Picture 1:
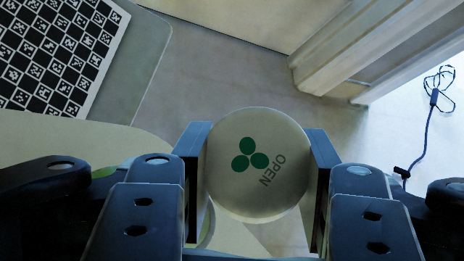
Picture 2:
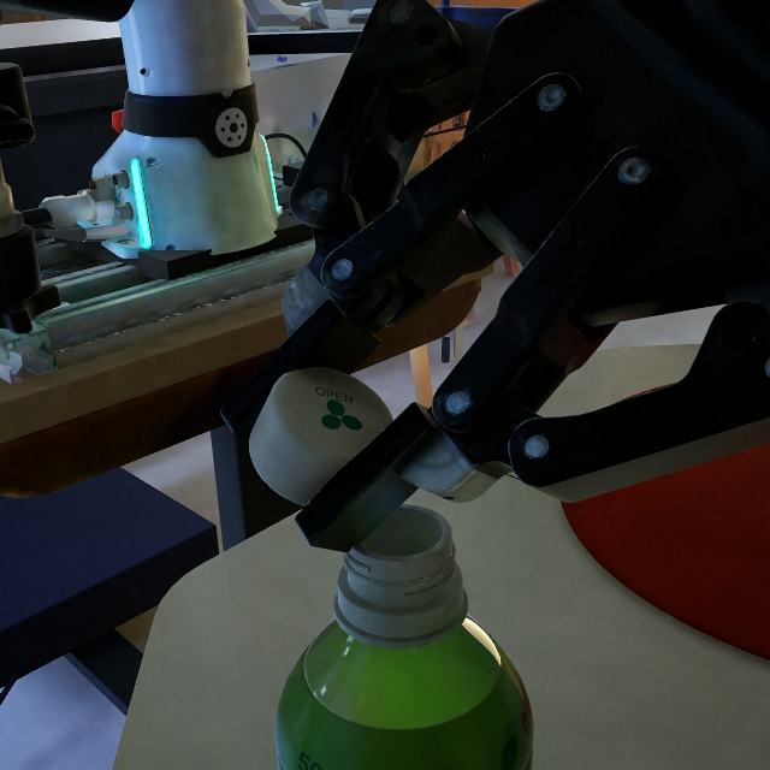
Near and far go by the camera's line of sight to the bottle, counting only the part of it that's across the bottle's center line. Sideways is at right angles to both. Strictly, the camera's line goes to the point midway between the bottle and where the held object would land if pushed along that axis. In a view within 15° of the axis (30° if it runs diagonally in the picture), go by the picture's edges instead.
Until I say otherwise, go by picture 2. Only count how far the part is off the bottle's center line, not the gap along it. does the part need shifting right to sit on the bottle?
yes
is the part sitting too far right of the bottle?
no
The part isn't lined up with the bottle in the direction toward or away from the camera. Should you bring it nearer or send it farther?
Nearer
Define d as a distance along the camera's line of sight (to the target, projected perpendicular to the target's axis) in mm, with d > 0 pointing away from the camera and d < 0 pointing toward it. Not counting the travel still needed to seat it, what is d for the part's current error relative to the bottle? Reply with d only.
5.4
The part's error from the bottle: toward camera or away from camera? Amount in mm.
Away from camera, 5.4 mm.
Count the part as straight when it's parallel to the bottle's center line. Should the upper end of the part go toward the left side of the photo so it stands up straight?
Yes
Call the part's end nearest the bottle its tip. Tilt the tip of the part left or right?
Right
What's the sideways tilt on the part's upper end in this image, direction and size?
Right, 24°
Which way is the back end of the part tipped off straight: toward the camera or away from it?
The back end is tipped toward the camera.
